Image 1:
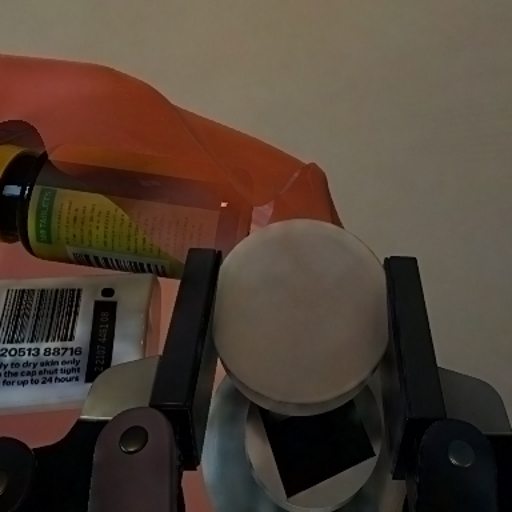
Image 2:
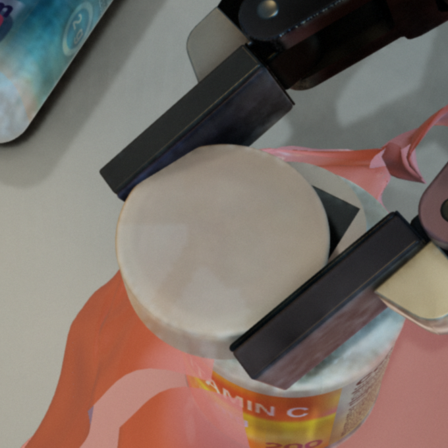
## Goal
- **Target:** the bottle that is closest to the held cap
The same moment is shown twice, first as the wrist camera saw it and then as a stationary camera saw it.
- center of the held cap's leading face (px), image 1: [301, 320]
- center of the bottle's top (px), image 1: [314, 426]
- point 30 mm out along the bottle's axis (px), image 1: [322, 402]
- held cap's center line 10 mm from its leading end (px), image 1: [302, 306]
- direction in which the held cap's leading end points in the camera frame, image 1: [-0.04, 0.59, 0.81]
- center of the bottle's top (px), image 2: [291, 224]
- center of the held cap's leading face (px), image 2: [223, 263]
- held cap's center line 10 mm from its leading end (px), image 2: [221, 240]
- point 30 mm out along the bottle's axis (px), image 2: [296, 149]
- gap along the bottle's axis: 12.2 mm
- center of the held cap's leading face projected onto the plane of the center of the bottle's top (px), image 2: [224, 288]
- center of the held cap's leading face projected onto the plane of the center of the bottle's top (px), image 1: [299, 335]
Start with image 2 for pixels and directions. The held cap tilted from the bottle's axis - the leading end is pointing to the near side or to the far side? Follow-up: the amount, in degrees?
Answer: far side, 1°
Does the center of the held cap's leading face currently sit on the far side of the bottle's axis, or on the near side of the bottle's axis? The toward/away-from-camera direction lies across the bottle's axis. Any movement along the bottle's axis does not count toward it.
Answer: near side
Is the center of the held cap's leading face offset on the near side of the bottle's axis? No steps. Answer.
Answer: yes
